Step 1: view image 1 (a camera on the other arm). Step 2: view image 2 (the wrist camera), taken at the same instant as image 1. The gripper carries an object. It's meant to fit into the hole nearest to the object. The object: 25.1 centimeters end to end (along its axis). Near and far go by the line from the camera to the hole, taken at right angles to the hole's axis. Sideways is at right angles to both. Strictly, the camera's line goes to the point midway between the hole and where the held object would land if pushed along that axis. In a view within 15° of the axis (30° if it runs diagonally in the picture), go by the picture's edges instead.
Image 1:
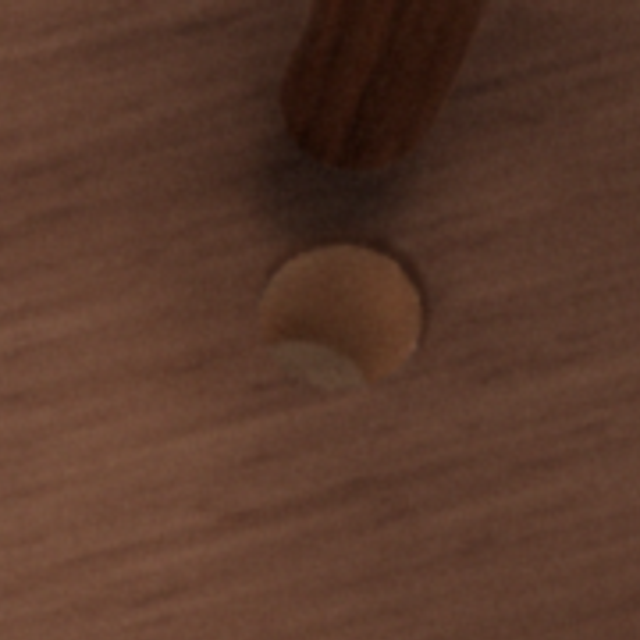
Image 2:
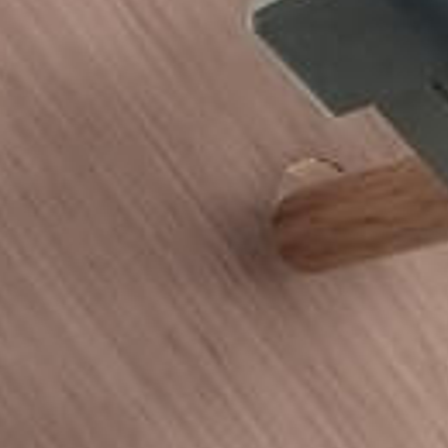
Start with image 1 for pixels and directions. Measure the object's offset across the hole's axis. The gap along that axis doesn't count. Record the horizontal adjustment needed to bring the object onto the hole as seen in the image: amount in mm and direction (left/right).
5.4 mm right

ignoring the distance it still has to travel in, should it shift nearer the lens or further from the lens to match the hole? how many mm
nearer the lens, 7.1 mm

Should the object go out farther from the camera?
No

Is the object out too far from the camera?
Yes
